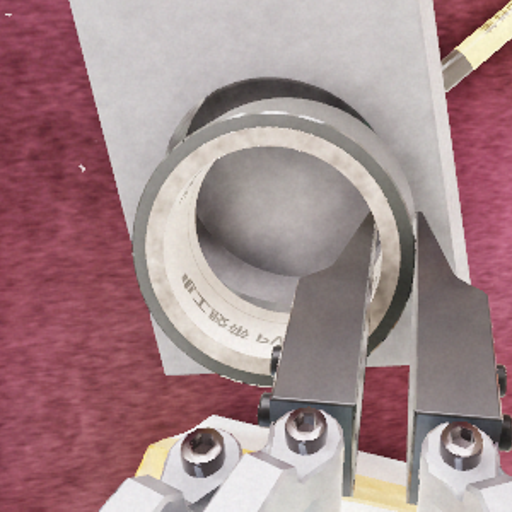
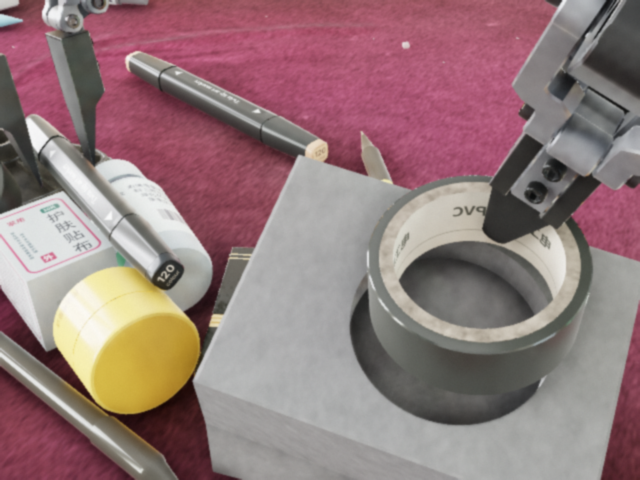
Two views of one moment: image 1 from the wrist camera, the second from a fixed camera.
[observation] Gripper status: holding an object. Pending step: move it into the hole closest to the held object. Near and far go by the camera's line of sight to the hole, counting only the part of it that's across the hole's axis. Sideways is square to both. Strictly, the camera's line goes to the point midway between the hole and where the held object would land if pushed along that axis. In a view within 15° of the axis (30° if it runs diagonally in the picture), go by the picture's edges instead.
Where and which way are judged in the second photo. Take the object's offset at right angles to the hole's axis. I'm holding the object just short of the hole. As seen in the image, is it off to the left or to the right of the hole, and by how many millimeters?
To the right, 3 mm
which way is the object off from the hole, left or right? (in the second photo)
right
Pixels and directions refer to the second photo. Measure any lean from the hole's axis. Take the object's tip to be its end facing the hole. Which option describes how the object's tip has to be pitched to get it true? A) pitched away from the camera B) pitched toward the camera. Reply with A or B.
A
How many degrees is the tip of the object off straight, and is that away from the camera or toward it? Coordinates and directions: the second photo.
6°, toward the camera
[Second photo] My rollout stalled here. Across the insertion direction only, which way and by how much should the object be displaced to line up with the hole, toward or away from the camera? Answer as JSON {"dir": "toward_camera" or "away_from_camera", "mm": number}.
{"dir": "toward_camera", "mm": 4}
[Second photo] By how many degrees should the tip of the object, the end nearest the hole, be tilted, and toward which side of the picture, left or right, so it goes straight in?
7° to the left
